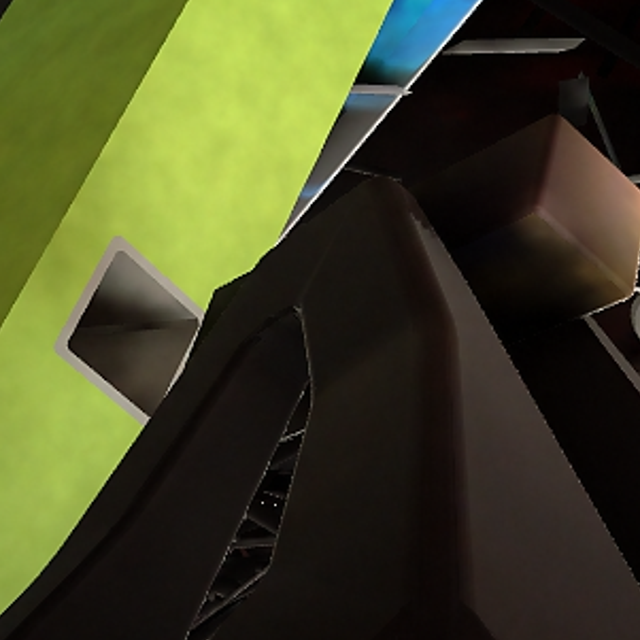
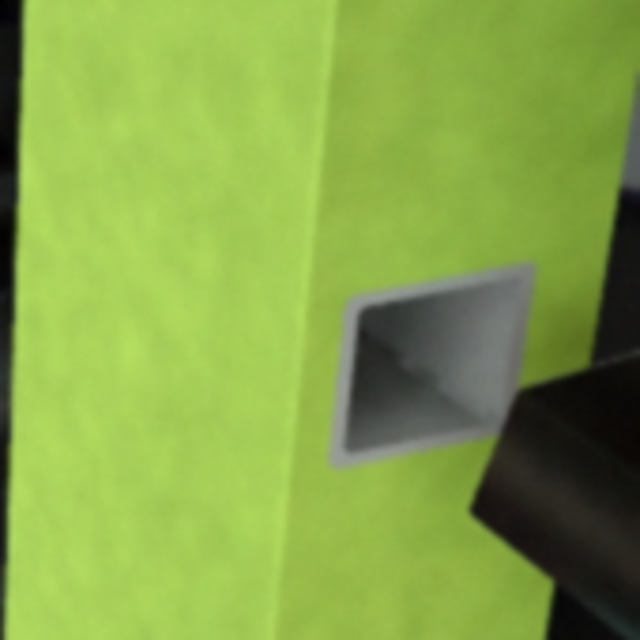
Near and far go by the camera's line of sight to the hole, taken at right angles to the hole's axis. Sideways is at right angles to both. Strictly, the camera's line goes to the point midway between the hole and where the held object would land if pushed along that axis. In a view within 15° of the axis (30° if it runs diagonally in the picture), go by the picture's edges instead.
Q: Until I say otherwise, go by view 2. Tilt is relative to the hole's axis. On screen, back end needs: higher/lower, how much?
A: Higher, 4°
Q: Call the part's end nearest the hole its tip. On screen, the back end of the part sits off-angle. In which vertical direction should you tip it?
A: Up
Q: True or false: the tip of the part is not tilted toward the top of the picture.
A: False
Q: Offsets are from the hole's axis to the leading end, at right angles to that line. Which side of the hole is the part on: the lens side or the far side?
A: the lens side
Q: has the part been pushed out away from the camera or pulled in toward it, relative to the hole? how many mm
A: pulled in toward the camera, 3 mm
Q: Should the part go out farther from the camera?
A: Yes
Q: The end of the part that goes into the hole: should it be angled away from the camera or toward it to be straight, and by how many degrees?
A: Away from the camera, 15°
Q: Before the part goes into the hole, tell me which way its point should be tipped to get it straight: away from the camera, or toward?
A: Away
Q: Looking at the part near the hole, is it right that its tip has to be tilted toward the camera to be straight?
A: No
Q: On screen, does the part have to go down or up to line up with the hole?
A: Down
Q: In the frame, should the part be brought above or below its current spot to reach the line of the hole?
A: Below
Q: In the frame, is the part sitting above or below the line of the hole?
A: Above
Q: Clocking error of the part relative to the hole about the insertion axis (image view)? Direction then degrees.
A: CW 2 deg
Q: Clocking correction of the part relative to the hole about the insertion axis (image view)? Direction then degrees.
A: CCW 2 deg
